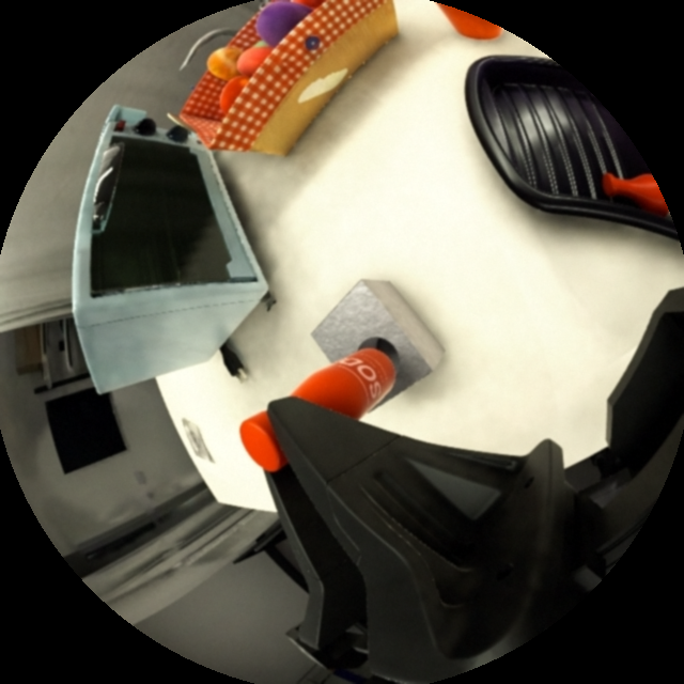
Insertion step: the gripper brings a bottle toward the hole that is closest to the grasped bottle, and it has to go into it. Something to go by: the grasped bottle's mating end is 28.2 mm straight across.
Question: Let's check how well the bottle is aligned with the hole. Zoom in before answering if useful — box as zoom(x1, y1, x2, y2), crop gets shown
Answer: zoom(220, 250, 490, 520)
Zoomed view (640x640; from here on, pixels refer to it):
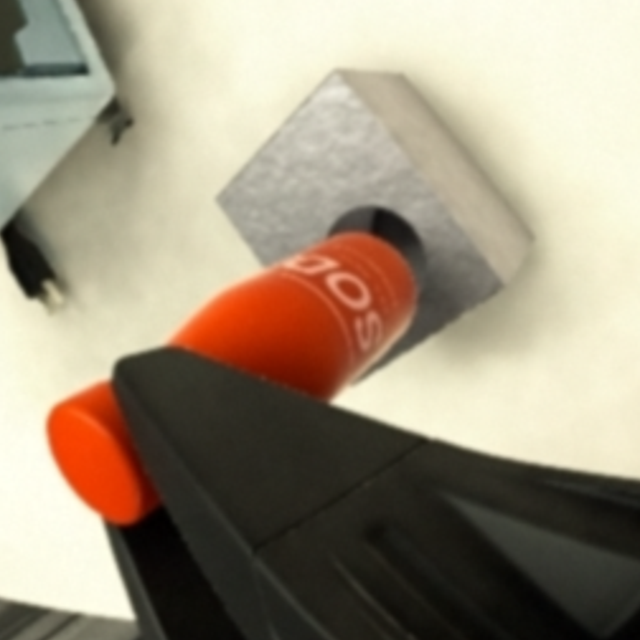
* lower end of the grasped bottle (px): (363, 289)
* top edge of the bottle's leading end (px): (365, 232)
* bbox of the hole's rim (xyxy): [324, 205, 426, 313]
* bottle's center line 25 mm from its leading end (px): (309, 328)
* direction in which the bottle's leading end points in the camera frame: [0.53, -0.20, 0.82]
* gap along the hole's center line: 20 mm
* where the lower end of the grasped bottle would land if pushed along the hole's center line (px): (395, 265)
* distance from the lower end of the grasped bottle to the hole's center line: 6 mm
